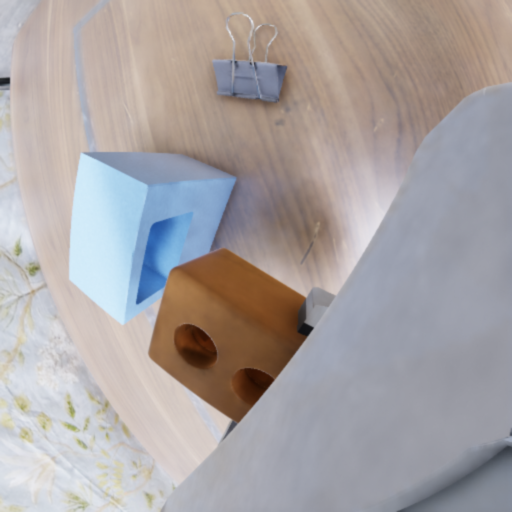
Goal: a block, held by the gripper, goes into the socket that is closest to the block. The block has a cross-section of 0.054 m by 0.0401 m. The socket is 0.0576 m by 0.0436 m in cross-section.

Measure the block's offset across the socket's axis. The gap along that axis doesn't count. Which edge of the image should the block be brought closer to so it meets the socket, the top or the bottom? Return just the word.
top
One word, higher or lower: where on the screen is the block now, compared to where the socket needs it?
lower
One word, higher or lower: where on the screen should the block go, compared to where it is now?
higher
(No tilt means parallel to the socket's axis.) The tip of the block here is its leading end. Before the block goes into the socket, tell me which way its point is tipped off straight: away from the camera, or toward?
Away
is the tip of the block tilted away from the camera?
yes
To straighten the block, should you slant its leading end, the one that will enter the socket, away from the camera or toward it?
toward
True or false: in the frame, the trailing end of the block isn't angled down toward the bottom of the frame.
False
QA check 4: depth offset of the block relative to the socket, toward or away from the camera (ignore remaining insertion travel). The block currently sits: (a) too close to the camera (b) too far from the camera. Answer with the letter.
a
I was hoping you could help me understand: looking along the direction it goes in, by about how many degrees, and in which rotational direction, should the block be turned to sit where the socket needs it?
2° counterclockwise
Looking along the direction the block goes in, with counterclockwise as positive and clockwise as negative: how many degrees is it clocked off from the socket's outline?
-2°
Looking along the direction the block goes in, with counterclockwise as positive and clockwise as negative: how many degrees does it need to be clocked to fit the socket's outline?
2°
